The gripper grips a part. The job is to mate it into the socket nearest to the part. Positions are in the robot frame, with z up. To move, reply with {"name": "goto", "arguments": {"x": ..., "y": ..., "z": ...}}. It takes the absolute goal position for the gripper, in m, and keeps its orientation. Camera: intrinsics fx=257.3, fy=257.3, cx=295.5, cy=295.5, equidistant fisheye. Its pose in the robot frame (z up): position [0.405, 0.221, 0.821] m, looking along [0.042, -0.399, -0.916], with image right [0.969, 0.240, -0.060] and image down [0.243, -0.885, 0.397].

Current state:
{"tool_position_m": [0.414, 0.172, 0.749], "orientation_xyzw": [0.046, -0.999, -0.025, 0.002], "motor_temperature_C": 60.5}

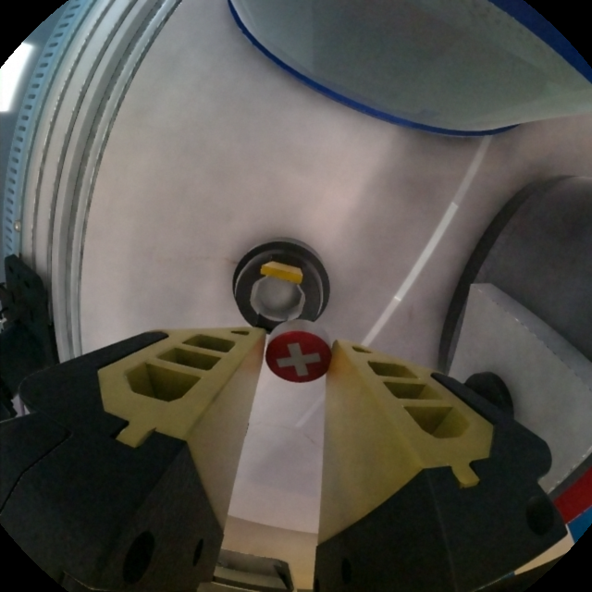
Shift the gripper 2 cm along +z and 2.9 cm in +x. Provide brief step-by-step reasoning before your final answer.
Now at [0.414, 0.172, 0.749]
Move by [0.029, 0.000, 0.020]
x: 0.414 + 0.029 = 0.443
y: 0.172 + 0.000 = 0.172
z: 0.749 + 0.020 = 0.769
=> {"name": "goto", "arguments": {"x": 0.443, "y": 0.172, "z": 0.769}}

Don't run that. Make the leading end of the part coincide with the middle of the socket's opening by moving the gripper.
{"name": "goto", "arguments": {"x": 0.402, "y": 0.167, "z": 0.712}}

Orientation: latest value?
[0.046, -0.999, -0.025, 0.002]
